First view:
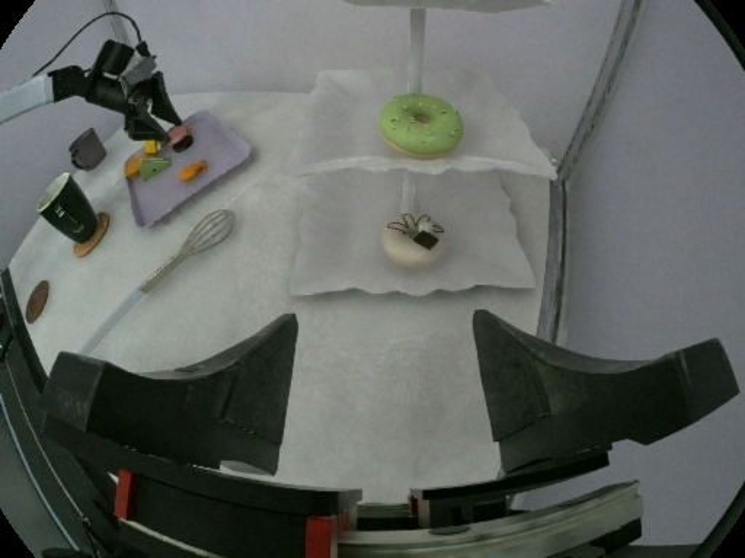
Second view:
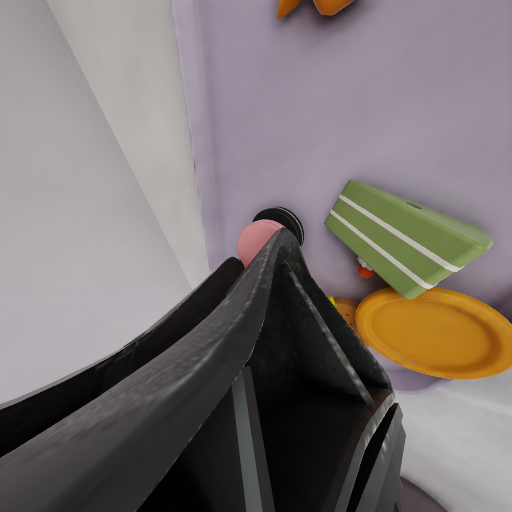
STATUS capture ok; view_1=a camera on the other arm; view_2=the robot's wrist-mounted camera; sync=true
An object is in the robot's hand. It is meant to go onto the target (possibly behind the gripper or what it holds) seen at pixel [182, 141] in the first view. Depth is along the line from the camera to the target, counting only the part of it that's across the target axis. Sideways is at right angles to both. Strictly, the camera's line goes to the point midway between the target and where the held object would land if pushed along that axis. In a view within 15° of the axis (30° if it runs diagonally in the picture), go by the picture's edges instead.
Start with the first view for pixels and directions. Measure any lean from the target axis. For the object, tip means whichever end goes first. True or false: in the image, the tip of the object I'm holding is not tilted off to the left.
True
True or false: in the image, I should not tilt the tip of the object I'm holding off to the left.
False
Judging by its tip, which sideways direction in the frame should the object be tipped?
Left
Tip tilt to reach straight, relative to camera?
5.3° toward the camera.
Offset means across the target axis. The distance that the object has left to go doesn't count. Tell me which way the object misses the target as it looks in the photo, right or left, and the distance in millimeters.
Left, 5 millimeters
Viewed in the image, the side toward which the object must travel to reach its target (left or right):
Right
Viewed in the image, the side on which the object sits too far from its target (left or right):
Left
